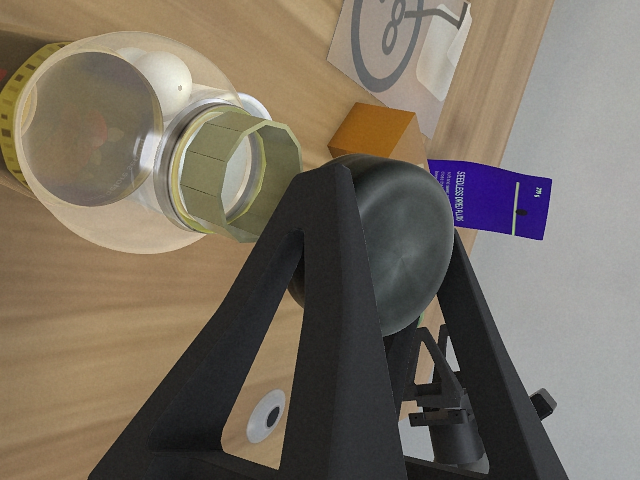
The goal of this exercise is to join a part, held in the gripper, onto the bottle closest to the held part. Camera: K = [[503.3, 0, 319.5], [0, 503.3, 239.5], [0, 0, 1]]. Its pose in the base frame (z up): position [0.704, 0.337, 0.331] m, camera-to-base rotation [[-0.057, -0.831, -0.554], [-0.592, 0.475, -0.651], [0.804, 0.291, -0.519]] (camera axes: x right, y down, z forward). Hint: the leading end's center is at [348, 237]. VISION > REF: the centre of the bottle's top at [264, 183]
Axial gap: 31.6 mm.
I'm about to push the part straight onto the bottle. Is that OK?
No. Swing the part's back end 18 deg further from the camera, pivoting on its leading end. Move the part 7 mm toward the top of the picture and 1 mm further from the camera. Then slide it straight on.
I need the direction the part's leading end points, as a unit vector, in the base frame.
[-0.18, -0.25, -0.95]
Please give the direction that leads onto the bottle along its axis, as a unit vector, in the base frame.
[0.00, 0.00, -1.00]
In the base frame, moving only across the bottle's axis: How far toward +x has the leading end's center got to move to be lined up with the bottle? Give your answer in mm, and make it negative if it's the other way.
5
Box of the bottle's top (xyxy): [217, 120, 302, 243]
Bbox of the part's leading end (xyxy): [278, 152, 407, 316]
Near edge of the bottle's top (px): [221, 168]
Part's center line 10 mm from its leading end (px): [376, 247]
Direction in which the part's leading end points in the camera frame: [-0.60, -0.24, 0.76]
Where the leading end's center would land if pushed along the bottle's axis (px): [254, 205]
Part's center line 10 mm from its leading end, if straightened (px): [383, 249]
